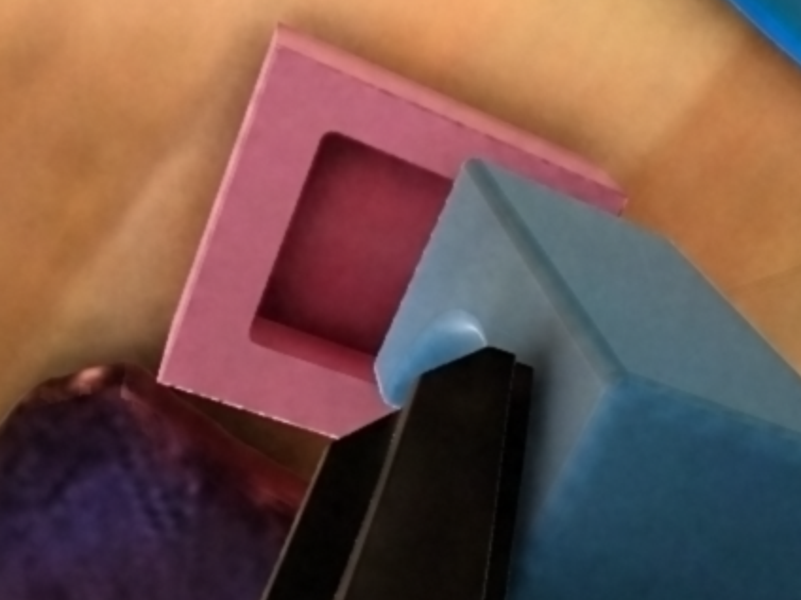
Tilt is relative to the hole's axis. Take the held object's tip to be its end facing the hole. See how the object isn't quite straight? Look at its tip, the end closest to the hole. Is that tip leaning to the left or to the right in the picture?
Left

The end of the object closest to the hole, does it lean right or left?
It leans left.

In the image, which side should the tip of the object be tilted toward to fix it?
Right

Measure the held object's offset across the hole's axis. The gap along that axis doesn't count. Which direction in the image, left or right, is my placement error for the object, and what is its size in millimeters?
Right, 15 mm

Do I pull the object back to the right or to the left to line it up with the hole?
left

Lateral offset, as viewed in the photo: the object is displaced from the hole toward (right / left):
Right

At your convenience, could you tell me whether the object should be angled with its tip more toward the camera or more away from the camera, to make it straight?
Away

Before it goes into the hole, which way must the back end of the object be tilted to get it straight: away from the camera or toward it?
The back end must be tilted 5° toward the camera.
